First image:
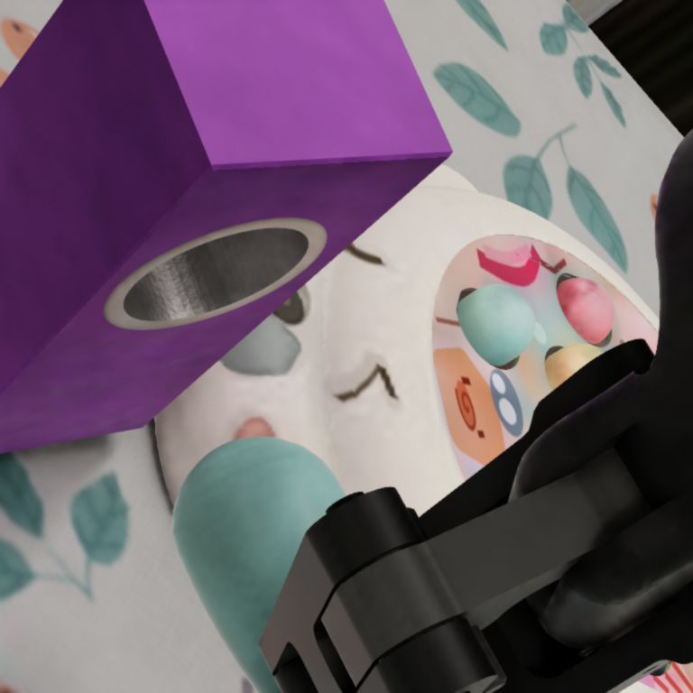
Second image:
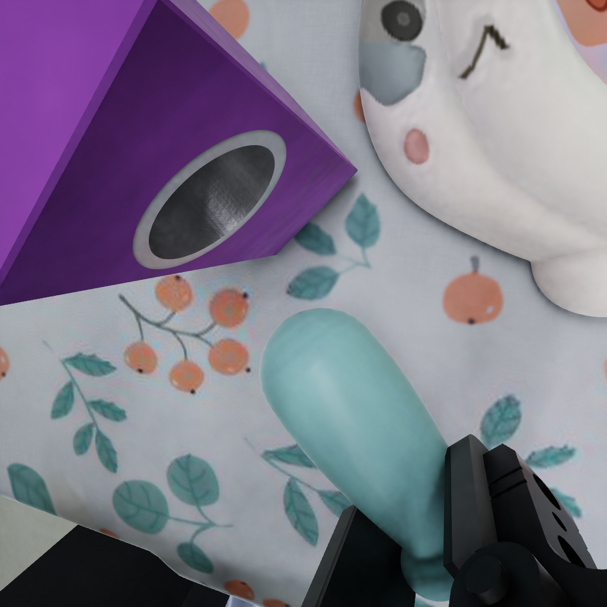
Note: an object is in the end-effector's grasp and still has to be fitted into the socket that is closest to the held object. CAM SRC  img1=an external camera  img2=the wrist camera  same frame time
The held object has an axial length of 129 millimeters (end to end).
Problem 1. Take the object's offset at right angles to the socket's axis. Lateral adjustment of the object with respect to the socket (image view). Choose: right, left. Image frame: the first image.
Right

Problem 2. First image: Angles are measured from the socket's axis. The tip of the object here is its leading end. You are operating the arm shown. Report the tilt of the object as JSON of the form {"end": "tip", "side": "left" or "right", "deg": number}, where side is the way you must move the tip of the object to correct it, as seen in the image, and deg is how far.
{"end": "tip", "side": "right", "deg": 6}

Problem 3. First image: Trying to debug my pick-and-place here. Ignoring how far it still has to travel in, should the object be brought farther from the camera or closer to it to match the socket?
Farther

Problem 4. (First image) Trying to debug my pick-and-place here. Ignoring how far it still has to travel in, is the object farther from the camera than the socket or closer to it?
Closer

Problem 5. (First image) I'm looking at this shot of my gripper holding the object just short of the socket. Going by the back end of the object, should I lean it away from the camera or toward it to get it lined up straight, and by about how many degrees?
Away from the camera, 6°

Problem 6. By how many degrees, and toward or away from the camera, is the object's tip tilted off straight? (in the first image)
6 degrees, away from the camera.

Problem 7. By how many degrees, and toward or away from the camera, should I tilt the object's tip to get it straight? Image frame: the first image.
6 degrees, toward the camera.
